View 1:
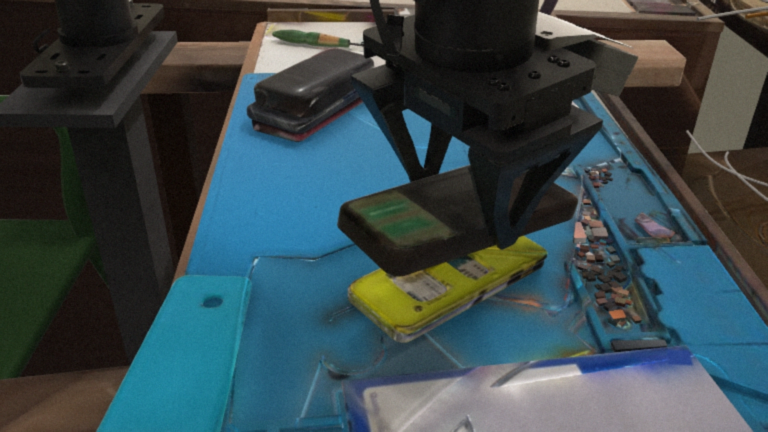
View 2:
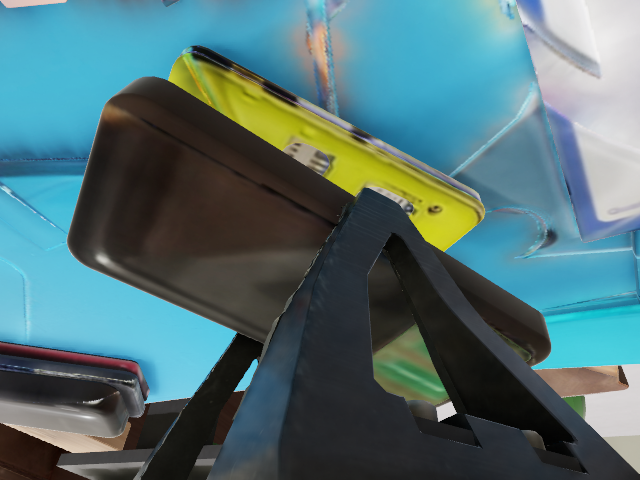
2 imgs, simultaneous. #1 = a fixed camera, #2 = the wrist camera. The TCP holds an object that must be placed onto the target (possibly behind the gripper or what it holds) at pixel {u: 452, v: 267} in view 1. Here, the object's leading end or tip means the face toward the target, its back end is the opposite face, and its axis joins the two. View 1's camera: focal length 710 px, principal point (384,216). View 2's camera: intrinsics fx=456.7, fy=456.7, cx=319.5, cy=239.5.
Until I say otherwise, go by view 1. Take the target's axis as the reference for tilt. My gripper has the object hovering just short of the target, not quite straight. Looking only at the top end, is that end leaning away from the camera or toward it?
Away from the camera.

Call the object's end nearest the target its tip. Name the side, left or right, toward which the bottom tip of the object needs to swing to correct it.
right

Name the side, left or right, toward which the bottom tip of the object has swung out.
left

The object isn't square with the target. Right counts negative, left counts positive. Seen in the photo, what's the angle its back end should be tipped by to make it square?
5°

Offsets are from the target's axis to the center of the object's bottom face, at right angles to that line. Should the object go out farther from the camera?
Yes

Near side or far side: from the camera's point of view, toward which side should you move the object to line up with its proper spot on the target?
Far side

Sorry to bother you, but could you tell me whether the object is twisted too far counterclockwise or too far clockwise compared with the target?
Clockwise
